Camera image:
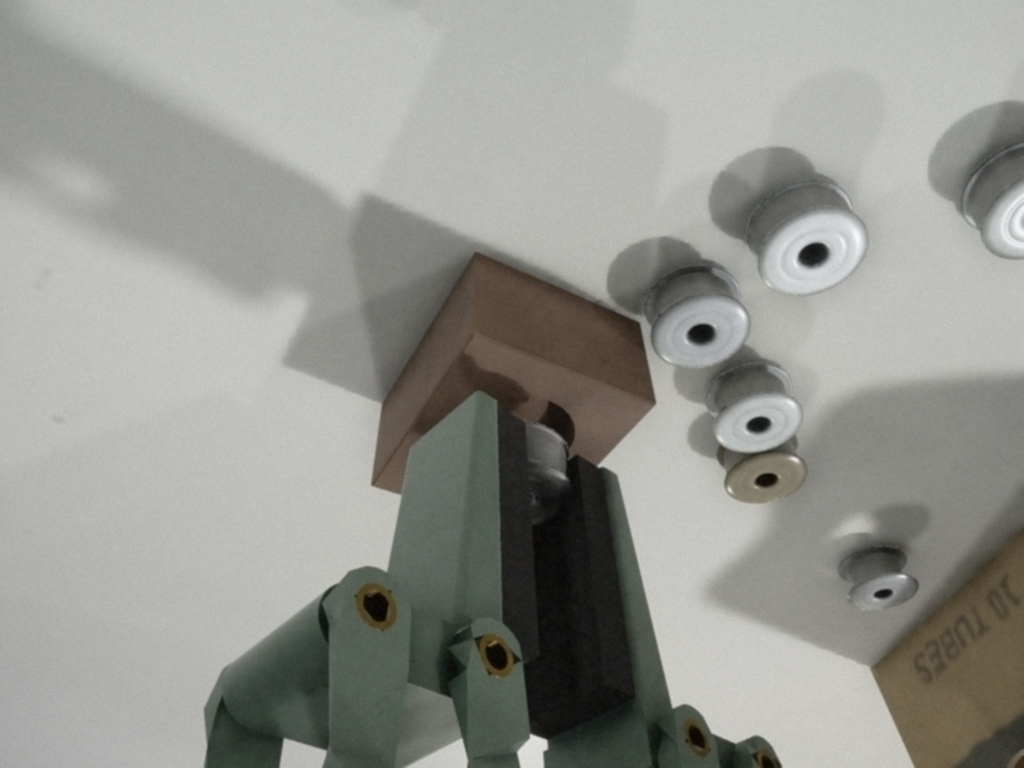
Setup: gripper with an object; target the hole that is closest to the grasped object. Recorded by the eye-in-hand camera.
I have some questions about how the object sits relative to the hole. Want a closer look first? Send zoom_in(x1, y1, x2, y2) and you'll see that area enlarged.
zoom_in(390, 310, 610, 530)
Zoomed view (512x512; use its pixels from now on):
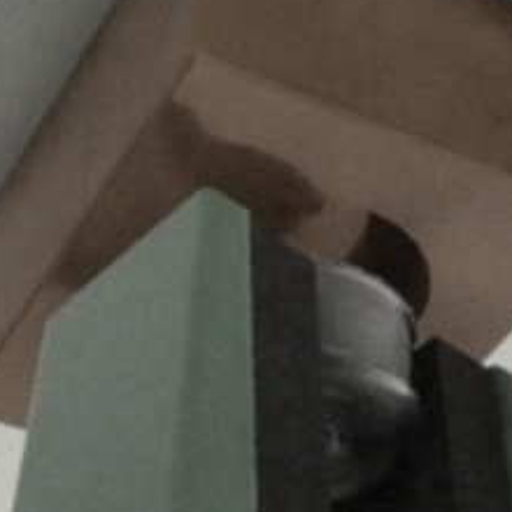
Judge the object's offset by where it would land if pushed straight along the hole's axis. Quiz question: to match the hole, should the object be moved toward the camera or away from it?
Away from it
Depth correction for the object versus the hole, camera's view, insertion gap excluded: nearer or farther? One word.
farther
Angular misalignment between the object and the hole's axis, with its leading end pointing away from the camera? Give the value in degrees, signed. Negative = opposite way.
0
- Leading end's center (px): [293, 334]
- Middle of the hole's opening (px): [301, 290]
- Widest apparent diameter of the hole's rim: 260 px
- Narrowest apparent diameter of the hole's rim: 173 px
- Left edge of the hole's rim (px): [171, 293]
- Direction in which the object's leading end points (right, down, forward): [-0.02, -0.70, 0.71]
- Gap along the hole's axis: 8 mm
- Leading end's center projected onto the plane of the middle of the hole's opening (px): [291, 264]
